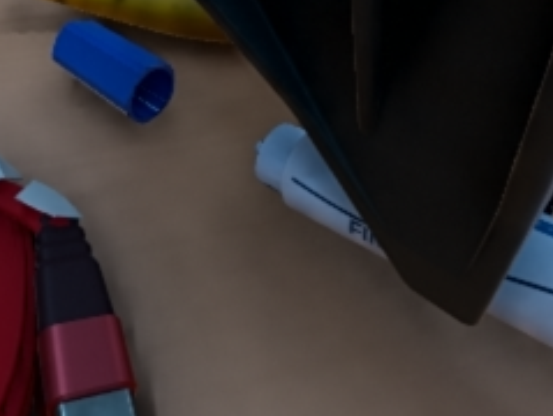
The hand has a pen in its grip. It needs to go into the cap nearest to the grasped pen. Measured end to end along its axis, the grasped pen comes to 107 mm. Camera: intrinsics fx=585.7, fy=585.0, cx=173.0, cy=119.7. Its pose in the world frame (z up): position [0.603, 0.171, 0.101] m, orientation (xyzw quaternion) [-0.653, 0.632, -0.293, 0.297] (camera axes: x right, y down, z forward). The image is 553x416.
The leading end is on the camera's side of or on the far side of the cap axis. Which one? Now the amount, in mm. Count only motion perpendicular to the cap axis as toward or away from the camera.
1.0 mm to the camera's side
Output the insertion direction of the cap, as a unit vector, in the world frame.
[0.68, 0.73, 0.00]
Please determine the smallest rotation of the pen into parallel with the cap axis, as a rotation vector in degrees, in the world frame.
[7, -7, 1]
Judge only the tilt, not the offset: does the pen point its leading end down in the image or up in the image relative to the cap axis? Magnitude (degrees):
6° down
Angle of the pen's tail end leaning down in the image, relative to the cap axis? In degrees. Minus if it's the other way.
-6
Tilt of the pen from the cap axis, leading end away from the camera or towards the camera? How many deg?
8° away
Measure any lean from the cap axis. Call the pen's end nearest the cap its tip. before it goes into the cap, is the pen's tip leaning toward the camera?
no
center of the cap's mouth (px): (152, 94)
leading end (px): (257, 145)
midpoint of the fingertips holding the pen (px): (462, 268)
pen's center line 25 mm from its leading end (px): (358, 192)
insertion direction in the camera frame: [-0.71, -0.47, 0.53]
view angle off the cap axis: 55°
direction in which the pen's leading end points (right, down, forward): [-0.68, -0.34, 0.65]
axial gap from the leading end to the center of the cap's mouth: 31.9 mm
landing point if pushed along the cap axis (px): (156, 82)
